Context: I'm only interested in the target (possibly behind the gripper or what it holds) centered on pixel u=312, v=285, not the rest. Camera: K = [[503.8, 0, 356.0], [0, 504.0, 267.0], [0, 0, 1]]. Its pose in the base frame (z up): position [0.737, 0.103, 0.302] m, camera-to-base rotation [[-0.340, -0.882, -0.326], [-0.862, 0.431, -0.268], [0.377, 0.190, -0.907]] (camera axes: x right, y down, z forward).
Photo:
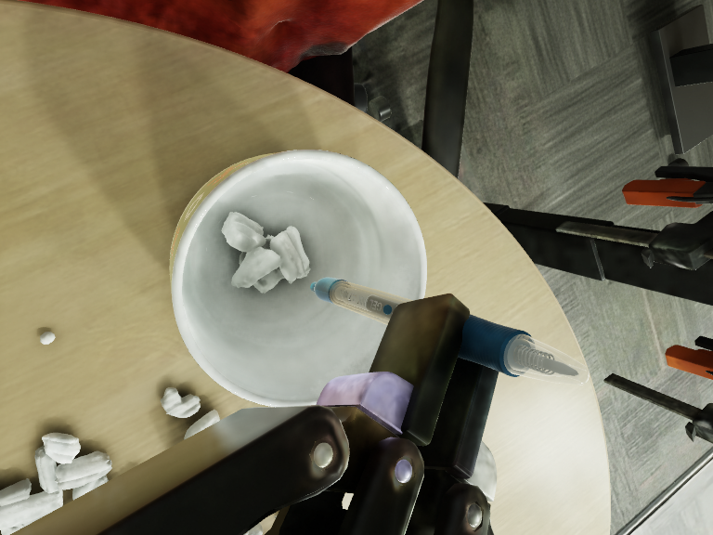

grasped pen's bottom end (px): [314, 286]
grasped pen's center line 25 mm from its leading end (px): [336, 294]
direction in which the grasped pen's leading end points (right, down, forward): [-0.43, -0.09, 0.90]
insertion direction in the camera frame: [-0.38, -0.19, 0.91]
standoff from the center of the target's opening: 4.4 mm
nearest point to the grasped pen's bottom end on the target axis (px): [315, 287]
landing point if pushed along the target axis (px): [311, 284]

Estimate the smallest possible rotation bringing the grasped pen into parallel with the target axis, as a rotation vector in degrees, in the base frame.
[-5, -4, 0]

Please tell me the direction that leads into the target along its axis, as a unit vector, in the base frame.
[0.00, 0.00, -1.00]

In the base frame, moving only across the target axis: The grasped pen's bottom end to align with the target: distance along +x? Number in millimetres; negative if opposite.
-0.7

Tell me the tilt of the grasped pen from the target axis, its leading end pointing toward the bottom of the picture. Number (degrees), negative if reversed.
6

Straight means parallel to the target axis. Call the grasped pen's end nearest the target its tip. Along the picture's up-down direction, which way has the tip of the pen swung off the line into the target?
Downward

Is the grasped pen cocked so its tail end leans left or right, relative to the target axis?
right
